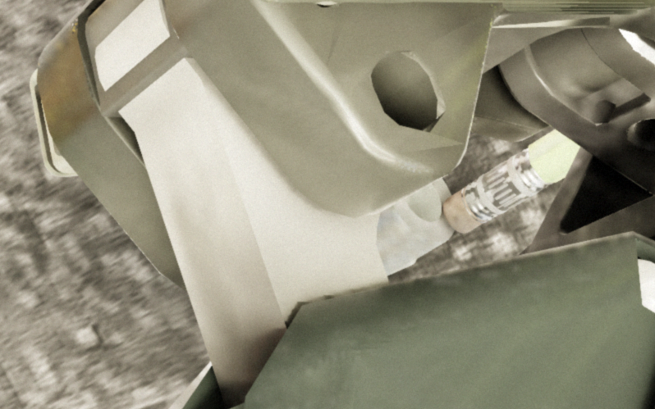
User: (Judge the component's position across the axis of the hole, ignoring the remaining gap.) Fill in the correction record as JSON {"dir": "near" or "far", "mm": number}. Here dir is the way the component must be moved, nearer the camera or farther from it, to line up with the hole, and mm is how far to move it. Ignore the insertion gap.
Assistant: {"dir": "near", "mm": 4.8}

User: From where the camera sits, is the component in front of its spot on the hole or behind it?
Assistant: behind

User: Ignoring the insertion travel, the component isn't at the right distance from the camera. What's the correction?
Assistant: Bring it closer to the camera.

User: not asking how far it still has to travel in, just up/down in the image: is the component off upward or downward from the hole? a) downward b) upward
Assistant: a

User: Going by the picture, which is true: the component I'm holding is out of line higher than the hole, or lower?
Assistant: lower
